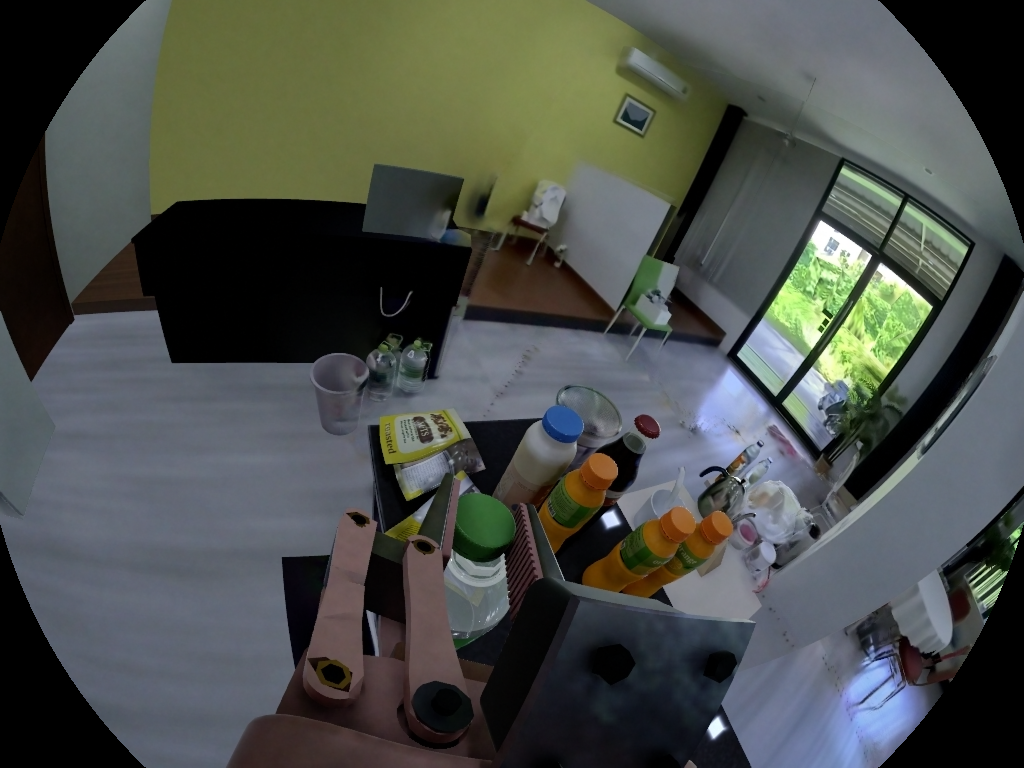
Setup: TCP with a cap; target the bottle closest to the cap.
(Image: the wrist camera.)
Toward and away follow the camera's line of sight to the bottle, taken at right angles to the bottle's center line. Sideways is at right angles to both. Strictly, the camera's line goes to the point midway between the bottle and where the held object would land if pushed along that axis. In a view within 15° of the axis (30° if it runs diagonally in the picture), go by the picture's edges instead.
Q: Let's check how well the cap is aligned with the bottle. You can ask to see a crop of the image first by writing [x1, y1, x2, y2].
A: [410, 490, 530, 610]
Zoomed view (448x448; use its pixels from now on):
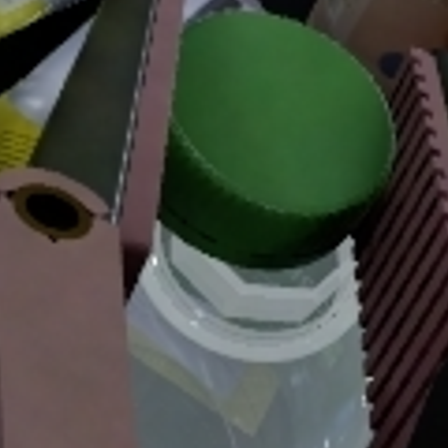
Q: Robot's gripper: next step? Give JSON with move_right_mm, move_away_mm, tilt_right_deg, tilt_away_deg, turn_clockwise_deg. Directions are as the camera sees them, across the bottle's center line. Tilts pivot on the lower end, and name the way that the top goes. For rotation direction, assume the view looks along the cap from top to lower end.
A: {"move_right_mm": 6.3, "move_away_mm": -0.4, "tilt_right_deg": -1, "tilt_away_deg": -12, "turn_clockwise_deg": 0}
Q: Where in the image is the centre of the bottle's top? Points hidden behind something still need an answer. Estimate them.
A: (277, 211)
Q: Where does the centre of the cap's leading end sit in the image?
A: (244, 162)
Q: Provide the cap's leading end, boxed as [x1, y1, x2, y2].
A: [122, 63, 360, 271]
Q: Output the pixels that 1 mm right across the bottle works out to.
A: 8.5
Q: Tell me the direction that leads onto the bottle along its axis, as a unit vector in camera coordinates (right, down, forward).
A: [-0.32, 0.73, 0.61]
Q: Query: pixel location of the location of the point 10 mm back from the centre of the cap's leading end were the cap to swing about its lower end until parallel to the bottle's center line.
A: (266, 125)
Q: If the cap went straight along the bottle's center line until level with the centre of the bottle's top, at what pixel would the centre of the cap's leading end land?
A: (233, 181)
